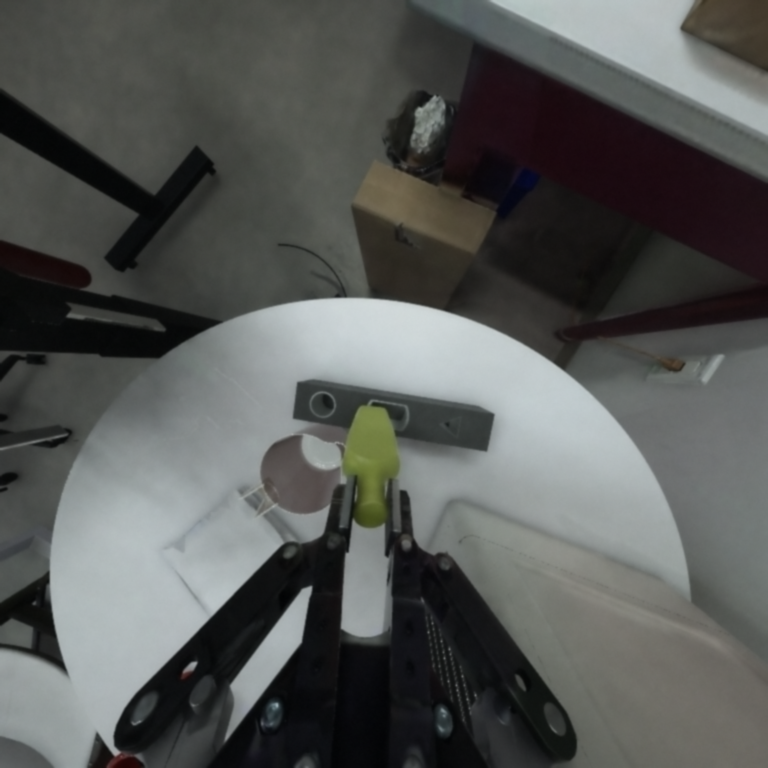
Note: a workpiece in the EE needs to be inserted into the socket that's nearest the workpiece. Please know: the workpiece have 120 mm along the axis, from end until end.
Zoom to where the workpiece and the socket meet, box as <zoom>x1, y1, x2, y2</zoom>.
<zoom>280, 350, 440, 510</zoom>
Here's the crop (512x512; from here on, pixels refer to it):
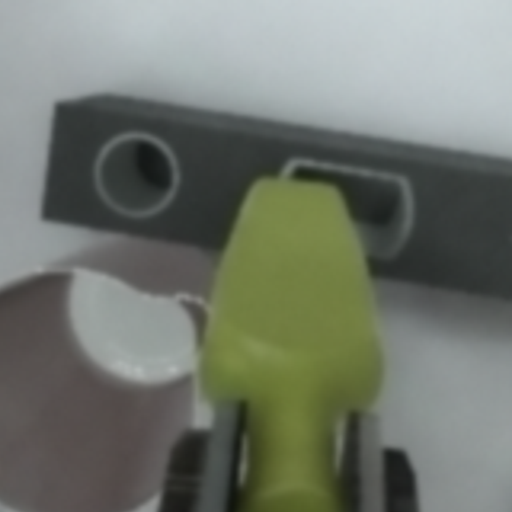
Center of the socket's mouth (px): (342, 209)
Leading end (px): (294, 210)
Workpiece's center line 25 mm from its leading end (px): (293, 251)
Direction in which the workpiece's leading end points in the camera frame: [-0.04, -0.36, 0.93]
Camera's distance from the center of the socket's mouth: 25.5 cm

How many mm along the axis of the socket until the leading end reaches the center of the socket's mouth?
Unclear when looking along the axis: probably 0 to 19 mm. A side view would help.
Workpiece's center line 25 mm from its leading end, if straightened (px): (285, 228)
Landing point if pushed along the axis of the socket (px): (296, 206)

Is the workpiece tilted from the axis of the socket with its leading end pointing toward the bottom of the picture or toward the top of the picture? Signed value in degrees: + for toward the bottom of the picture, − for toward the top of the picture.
-16.4

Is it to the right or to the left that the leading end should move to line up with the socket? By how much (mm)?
15.7 mm right

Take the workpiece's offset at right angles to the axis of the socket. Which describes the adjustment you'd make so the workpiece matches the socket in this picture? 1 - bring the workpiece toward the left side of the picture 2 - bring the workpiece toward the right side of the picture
2

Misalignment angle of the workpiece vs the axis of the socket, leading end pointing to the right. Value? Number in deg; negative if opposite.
-5.5

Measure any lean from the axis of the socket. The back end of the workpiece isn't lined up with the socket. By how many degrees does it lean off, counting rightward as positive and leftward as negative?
+5.5°
